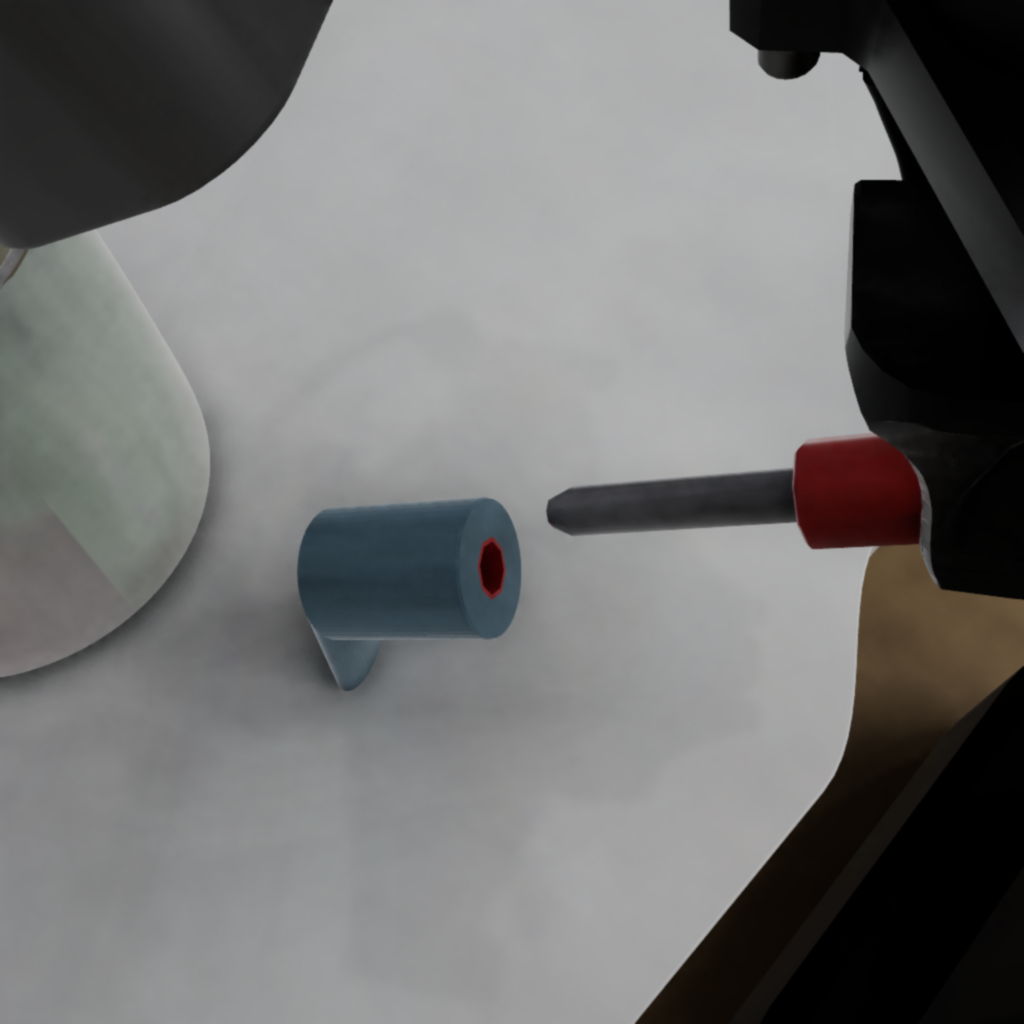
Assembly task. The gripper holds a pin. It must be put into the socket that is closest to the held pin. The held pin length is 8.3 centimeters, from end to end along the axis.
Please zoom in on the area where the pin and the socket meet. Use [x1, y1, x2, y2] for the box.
[350, 340, 690, 680]
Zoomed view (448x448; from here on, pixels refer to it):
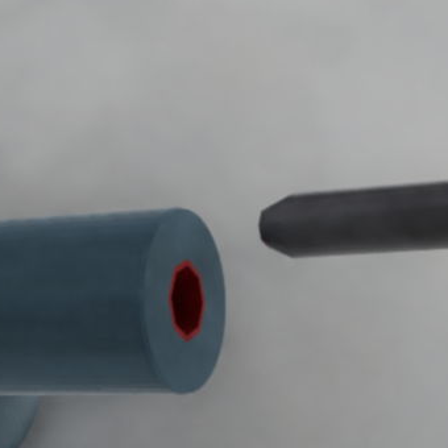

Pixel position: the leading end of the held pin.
(265, 227)

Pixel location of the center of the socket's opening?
(187, 300)

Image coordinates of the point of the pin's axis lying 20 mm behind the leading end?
(409, 217)

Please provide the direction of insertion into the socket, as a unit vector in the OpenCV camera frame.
[-0.90, 0.05, 0.42]

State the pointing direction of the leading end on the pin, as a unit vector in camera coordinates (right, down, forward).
[-0.88, 0.07, 0.46]

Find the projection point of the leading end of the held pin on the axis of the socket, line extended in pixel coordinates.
(265, 297)

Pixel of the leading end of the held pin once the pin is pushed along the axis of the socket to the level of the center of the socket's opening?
(188, 232)

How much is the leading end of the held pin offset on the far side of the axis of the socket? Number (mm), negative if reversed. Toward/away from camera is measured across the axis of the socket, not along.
1.3

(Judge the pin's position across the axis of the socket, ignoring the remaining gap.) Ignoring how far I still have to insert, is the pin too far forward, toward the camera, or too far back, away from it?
It's too far back.

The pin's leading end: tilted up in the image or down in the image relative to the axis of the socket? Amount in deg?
down, 1 degree
